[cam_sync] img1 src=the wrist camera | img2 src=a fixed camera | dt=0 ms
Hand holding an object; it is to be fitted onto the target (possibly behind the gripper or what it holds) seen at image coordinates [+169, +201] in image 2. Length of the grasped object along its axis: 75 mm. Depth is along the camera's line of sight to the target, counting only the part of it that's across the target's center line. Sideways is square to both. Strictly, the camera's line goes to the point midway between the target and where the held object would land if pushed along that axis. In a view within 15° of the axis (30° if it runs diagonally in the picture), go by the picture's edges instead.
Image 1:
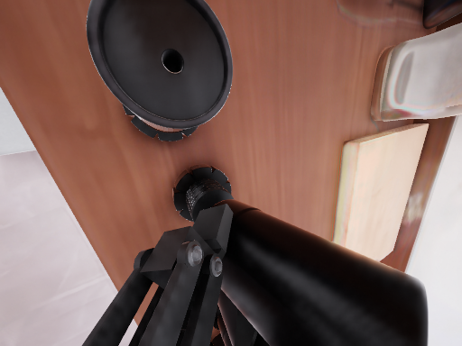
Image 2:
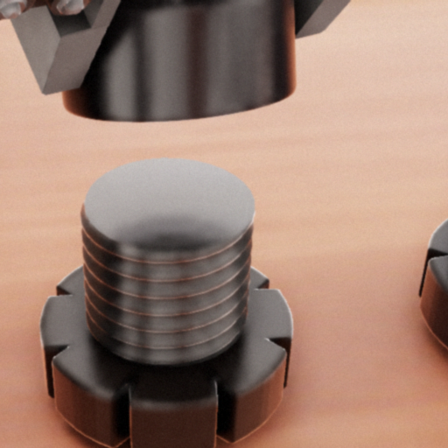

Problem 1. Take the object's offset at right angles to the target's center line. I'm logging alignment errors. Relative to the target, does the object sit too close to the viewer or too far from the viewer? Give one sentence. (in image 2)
It sits too close to the viewer.
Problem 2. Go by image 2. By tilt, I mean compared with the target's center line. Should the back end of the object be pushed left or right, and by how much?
Right, 5°
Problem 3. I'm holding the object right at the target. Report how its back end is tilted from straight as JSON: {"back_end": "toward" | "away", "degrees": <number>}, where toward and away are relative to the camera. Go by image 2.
{"back_end": "away", "degrees": 15}
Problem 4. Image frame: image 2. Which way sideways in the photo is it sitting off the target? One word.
right
